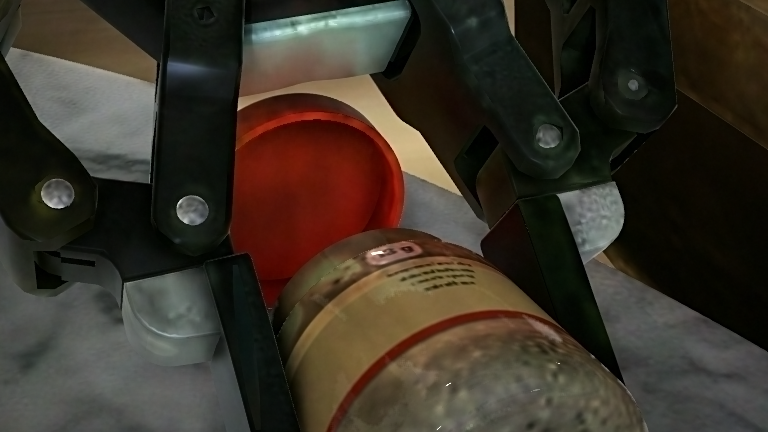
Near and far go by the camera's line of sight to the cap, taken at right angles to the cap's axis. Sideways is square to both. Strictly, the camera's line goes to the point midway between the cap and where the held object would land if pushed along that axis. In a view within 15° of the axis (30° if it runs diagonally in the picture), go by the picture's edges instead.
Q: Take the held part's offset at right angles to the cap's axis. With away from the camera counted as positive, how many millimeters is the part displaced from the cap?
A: 3.4 mm

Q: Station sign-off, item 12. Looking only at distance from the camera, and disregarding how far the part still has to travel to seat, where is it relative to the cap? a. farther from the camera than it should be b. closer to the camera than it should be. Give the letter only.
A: a

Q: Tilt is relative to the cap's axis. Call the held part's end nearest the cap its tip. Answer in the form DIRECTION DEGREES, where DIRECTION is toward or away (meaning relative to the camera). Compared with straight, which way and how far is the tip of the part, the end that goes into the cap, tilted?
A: away 6.0

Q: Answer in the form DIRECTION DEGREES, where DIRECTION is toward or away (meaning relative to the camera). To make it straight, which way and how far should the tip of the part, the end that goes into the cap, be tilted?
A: toward 6.0
